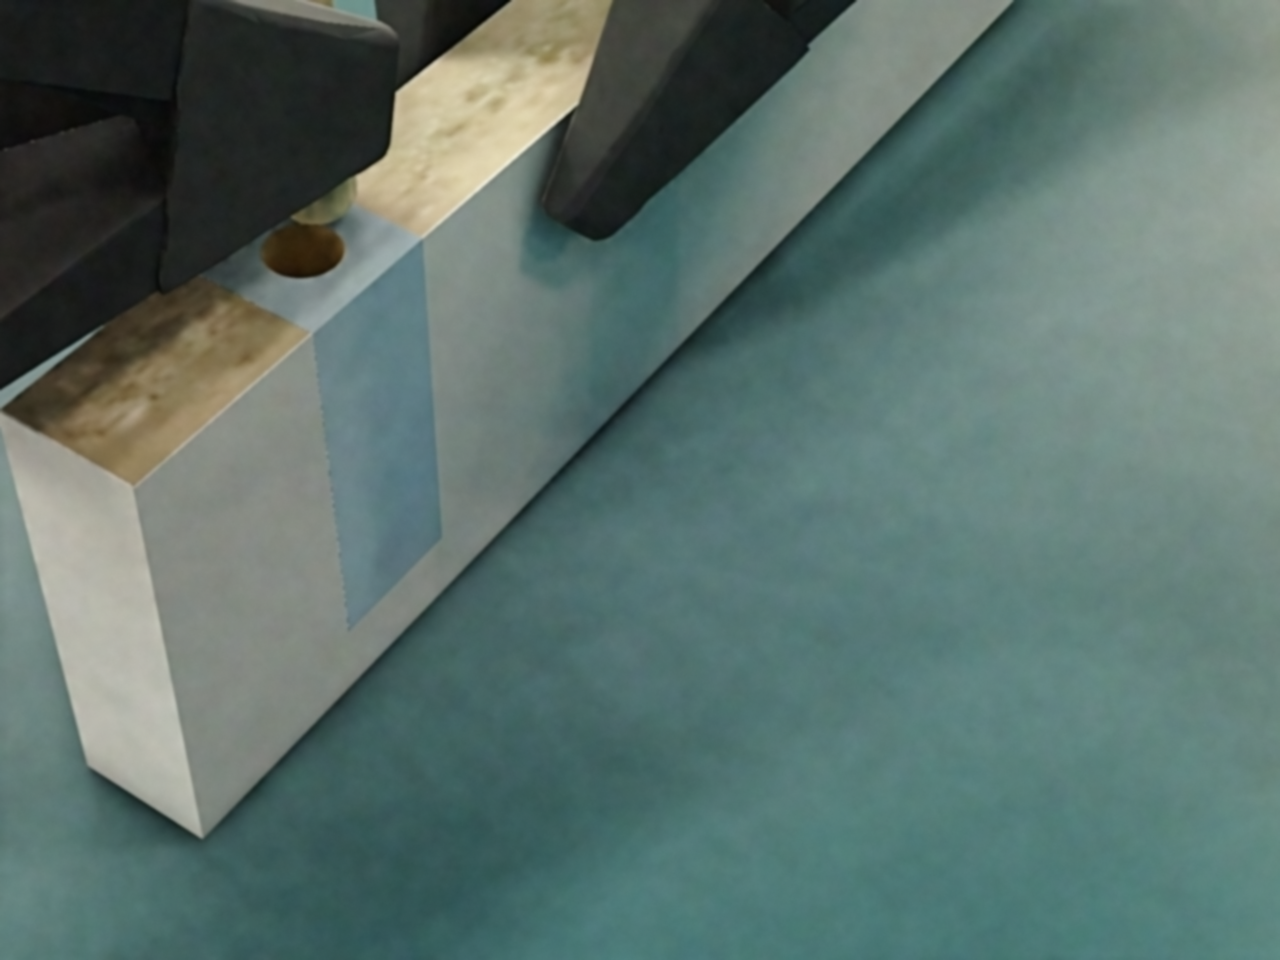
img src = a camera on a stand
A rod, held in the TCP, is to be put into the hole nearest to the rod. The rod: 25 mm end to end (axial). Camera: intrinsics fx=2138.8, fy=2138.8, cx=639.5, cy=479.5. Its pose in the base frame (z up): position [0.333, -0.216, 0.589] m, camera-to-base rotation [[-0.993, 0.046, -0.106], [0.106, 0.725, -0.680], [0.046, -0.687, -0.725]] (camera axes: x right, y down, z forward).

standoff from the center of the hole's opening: 1.6 mm
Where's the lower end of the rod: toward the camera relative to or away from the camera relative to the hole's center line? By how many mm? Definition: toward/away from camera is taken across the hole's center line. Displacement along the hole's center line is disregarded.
4.9 mm away
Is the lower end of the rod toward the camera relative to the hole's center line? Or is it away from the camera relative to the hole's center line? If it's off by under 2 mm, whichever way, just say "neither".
away
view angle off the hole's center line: 50°
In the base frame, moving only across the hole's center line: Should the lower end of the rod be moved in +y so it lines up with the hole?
yes
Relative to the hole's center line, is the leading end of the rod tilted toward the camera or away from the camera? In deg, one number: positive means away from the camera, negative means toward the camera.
-3
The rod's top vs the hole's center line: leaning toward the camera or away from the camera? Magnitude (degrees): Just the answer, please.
3° away
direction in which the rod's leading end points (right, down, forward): [0.02, 0.72, 0.69]
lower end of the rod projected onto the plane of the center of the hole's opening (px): (319, 216)
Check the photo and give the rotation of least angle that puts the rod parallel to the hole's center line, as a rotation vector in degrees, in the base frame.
[-3, -3, 0]
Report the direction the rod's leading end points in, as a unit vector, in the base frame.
[-0.06, 0.05, -1.00]
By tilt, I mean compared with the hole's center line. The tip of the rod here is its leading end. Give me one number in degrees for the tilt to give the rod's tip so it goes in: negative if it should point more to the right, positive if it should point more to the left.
+3°
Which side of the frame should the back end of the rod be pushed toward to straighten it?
Right
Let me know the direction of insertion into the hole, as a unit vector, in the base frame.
[0.00, 0.00, -1.00]
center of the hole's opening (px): (303, 250)
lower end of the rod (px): (318, 204)
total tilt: 4°
